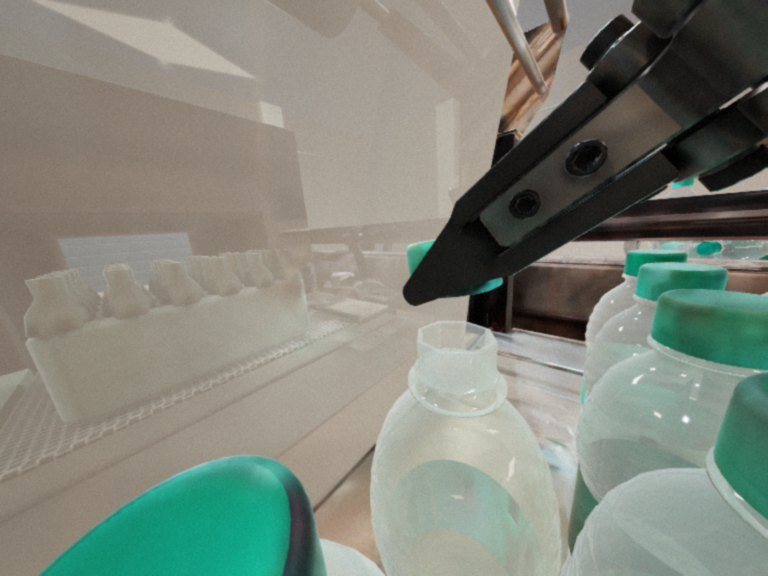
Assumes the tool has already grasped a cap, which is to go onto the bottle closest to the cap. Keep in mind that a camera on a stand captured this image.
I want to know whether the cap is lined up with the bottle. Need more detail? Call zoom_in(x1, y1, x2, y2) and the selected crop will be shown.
zoom_in(370, 250, 520, 400)
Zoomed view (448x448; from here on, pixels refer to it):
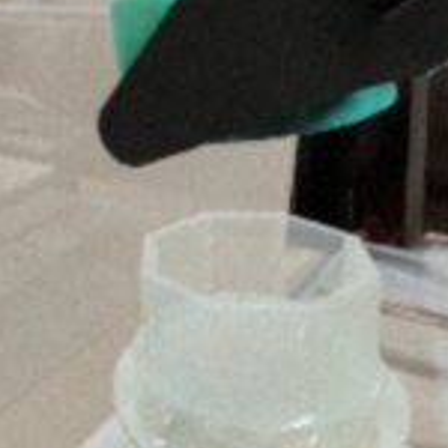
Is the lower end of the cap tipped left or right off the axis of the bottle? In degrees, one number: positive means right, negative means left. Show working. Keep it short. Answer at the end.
Lower end at (253, 111)
10 mm back along its center line: (243, 28)
If it were straight, that would be at (253, 28)
The difference has a component of 9.6 px left
At about 8.87 px/mm, that's 9.6 / 8.87 = 1.1 mm
Its top leans asin(1.1 / 10) = 6° that way, so its lower end points right
=> 6
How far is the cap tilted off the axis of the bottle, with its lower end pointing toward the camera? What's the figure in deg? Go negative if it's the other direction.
2
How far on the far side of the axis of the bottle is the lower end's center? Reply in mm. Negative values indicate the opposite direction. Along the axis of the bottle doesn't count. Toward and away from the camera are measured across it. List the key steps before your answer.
Lower end at (253, 111), bottle at (252, 253)
Gap along the axis ≈ 12.9 mm
Pushed straight on, it lands at (254, 211)
Its miss has a component of 42.2 px away from the camera
Scale that way ≈ 3.45 px/mm
Offset = 42.2 / 3.45 = 12.2 mm
=> 12.2
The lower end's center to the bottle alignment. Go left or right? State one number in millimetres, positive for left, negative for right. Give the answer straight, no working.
0.3
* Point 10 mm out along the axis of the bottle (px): (251, 166)
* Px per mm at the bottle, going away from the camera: 4.0
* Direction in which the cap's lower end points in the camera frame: [0.17, 0.97, 0.17]
